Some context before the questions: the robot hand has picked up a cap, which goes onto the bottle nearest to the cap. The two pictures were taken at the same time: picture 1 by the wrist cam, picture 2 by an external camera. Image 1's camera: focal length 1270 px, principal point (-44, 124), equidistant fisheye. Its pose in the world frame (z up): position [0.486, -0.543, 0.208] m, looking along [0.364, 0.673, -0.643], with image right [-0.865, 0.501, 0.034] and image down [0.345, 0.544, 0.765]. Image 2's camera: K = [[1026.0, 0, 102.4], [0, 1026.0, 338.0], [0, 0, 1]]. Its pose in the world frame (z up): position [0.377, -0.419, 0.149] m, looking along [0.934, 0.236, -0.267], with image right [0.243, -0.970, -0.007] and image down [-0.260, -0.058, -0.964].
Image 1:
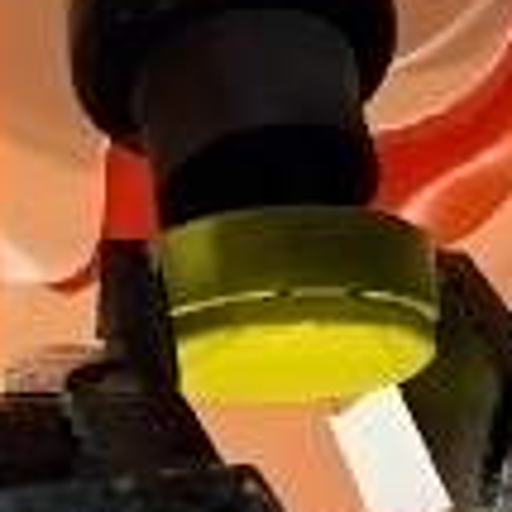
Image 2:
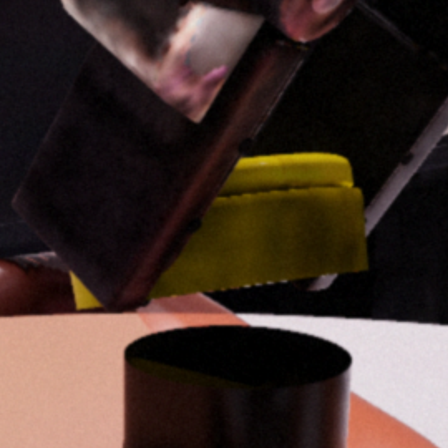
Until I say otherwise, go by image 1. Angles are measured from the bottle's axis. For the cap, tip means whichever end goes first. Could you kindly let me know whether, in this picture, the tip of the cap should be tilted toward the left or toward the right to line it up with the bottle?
The tip should be tilted toward the left.
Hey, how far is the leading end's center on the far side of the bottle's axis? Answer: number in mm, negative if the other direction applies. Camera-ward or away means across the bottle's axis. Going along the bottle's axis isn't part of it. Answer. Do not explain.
2
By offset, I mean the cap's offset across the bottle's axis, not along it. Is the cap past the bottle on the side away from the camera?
Yes
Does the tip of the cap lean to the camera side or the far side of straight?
It leans to the camera side, by 12.7°.
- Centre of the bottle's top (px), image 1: (269, 196)
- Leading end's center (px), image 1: (285, 260)
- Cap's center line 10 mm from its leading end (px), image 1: (288, 332)
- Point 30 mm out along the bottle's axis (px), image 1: (311, 392)
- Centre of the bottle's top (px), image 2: (235, 353)
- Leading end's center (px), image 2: (220, 289)
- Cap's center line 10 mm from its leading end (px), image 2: (210, 217)
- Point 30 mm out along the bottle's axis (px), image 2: (242, 133)
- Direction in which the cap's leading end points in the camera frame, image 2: [0.14, 0.99, 0.03]
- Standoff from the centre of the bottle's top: 9 mm
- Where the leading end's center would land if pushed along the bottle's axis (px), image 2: (218, 352)
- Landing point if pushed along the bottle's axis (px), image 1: (273, 206)
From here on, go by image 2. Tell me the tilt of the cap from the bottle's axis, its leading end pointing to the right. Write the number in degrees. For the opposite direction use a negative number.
9.0
